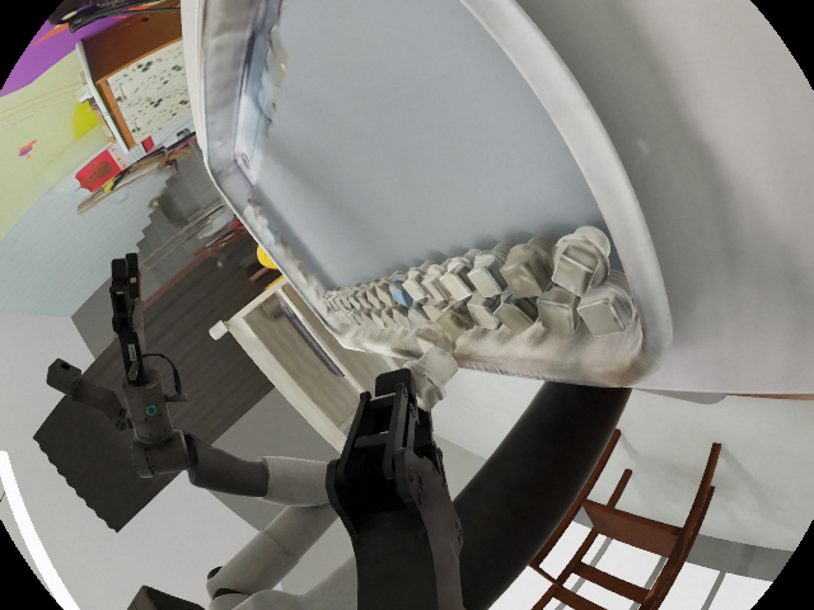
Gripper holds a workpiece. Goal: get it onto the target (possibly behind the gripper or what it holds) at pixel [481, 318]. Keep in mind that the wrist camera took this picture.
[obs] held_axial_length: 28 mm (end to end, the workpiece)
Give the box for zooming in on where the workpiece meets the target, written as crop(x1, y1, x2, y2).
crop(390, 260, 530, 400)
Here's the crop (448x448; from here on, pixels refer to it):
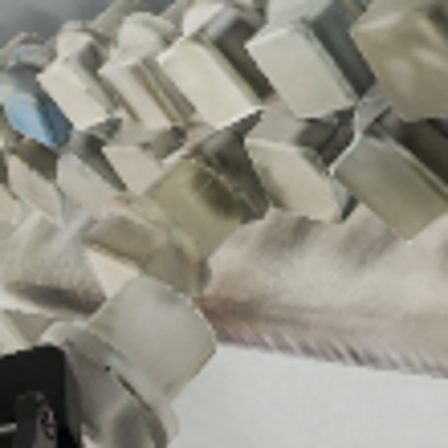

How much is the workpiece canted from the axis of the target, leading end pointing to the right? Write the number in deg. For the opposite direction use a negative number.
-2

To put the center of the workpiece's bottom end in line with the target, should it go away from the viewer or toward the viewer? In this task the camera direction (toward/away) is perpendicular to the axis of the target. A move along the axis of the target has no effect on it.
away

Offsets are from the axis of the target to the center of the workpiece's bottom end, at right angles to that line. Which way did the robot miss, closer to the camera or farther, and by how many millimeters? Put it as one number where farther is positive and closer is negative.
-3.9 mm

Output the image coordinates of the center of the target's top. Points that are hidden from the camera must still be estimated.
(290, 184)

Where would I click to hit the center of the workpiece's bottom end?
(173, 313)

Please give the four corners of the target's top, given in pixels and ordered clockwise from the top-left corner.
(238, 139), (314, 154), (341, 230), (268, 211)

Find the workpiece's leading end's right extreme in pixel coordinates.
(217, 351)

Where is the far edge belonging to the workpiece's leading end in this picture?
(159, 328)

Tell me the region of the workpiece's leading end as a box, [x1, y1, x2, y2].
[129, 271, 220, 353]

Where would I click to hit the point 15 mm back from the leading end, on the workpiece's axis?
(117, 377)

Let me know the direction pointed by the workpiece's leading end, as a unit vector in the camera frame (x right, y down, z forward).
[0.66, -0.63, 0.41]

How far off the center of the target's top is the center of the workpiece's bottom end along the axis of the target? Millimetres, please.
36.7 mm

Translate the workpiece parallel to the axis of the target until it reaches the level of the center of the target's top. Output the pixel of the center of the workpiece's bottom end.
(298, 177)

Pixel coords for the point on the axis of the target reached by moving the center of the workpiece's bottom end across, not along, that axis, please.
(167, 318)
